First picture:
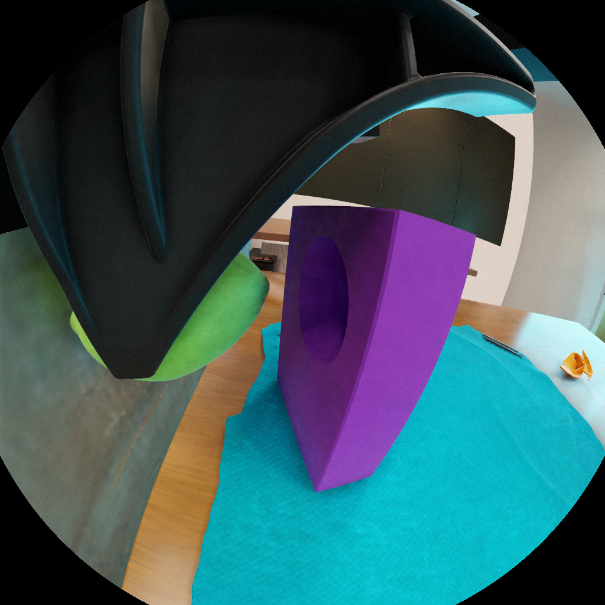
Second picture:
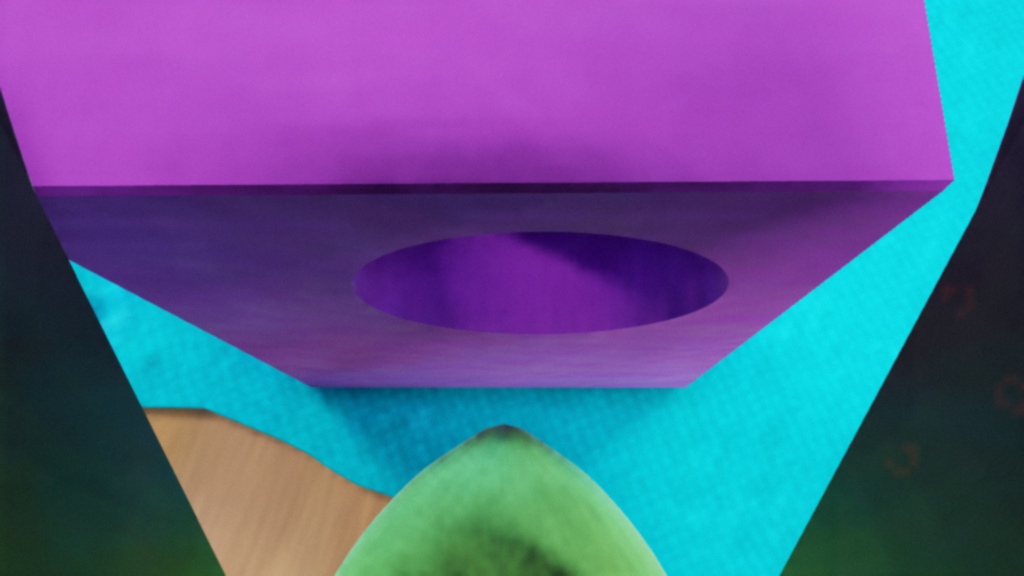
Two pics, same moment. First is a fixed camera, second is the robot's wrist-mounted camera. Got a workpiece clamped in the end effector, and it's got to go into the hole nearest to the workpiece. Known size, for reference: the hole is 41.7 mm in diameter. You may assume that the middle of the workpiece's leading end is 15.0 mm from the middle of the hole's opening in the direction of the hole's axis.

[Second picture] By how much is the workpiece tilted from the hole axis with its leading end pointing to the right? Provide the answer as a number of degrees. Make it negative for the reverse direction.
0

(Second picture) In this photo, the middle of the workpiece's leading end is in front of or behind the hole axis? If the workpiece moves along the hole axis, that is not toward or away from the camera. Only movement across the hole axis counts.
In front

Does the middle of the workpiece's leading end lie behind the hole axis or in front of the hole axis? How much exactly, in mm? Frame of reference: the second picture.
In front, 4.1 mm

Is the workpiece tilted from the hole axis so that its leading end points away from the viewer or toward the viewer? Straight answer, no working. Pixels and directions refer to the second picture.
Toward

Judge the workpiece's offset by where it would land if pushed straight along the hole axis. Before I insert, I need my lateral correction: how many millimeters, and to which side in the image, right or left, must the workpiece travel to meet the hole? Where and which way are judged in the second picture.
3.8 mm, right

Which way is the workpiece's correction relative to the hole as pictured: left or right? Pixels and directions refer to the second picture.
Right
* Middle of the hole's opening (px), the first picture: (317, 300)
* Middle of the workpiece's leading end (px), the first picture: (269, 283)
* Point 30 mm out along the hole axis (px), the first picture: (220, 300)
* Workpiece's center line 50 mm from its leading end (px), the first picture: (124, 311)
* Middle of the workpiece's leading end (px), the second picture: (503, 424)
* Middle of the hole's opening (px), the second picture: (538, 294)
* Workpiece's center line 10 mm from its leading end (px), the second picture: (503, 522)
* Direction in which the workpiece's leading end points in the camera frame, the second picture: [0.01, -1.00, 0.08]
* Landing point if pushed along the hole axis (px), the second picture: (505, 284)
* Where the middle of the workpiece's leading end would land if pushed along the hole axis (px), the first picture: (315, 284)

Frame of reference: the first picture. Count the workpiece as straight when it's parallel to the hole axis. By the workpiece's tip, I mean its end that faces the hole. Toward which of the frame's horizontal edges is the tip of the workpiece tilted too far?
Toward the top edge

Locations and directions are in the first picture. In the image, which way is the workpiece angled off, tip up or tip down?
Tip up

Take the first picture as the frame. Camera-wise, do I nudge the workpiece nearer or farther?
nearer
